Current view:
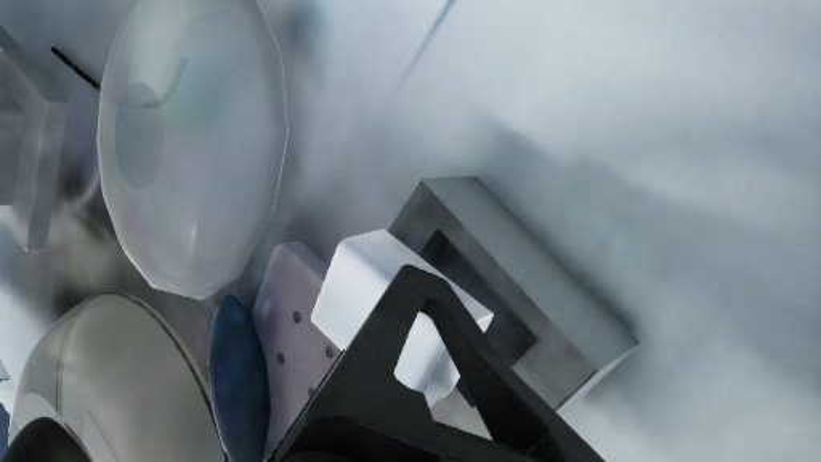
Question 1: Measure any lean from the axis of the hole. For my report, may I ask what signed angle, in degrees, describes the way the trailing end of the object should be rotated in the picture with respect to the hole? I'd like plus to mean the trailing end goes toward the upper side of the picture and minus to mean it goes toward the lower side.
+5°
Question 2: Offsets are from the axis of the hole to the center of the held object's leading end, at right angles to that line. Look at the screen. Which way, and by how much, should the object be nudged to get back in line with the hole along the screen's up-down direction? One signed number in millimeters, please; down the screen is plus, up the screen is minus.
+6.3 mm
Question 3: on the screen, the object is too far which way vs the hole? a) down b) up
b
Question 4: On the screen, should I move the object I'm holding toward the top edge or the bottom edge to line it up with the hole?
bottom
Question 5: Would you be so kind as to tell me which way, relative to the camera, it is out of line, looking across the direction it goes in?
Away from the camera
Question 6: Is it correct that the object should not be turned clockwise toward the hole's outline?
No
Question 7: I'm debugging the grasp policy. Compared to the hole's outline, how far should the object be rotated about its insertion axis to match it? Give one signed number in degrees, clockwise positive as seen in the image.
10°
